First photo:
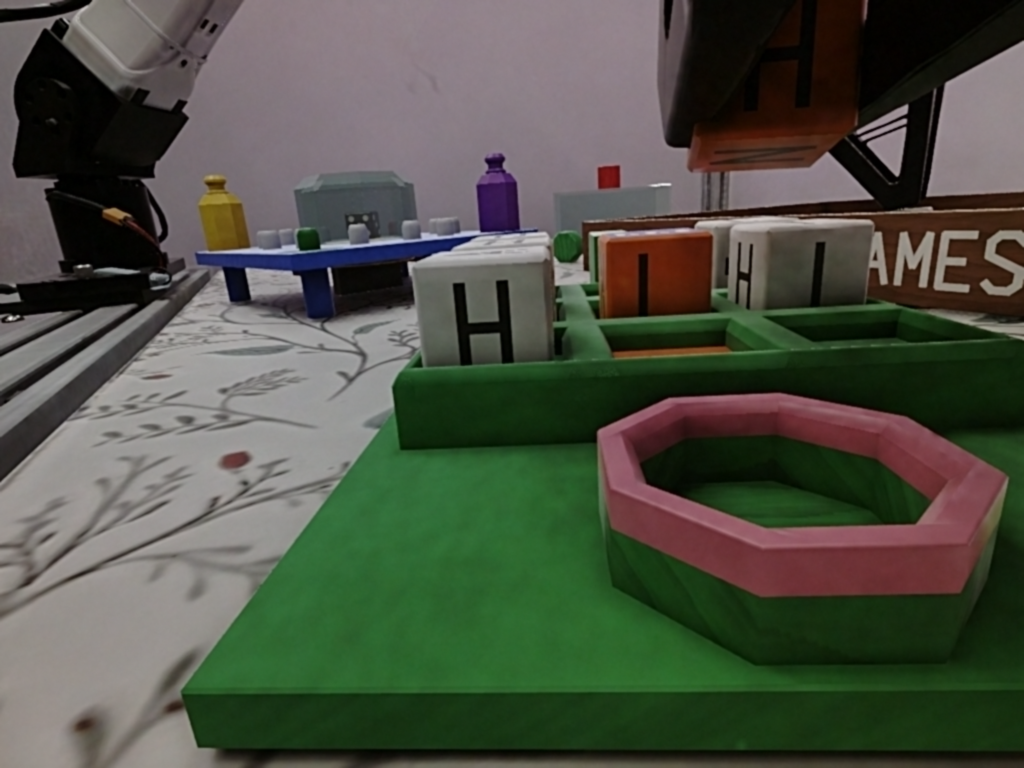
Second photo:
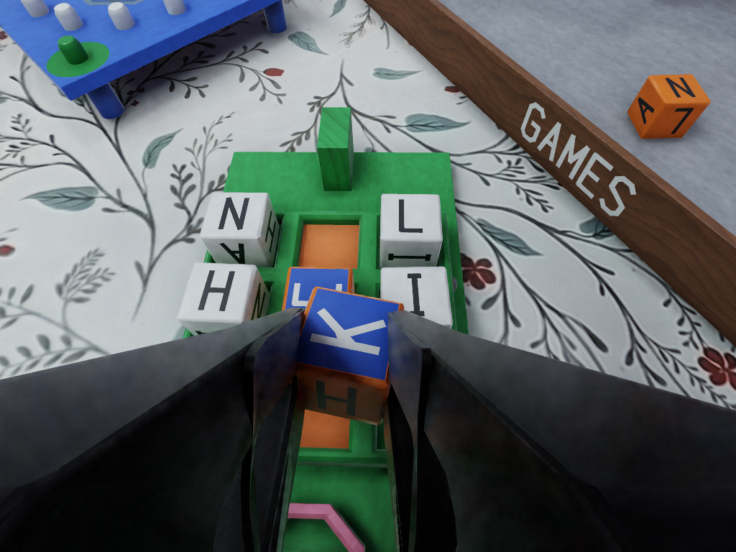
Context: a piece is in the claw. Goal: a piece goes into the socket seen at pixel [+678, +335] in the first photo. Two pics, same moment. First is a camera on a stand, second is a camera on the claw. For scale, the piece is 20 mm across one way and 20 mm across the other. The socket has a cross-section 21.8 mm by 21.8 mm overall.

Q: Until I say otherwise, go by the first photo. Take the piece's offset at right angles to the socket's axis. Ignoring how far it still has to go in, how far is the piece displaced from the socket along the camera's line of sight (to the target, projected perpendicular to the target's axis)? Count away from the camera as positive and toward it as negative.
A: +4.2 mm

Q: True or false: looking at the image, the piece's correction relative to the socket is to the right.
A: False

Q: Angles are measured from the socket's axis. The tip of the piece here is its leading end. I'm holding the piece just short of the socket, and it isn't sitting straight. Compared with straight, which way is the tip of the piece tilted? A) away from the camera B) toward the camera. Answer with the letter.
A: B

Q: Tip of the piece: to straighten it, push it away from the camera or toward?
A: Away

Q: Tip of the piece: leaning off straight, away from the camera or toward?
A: Toward
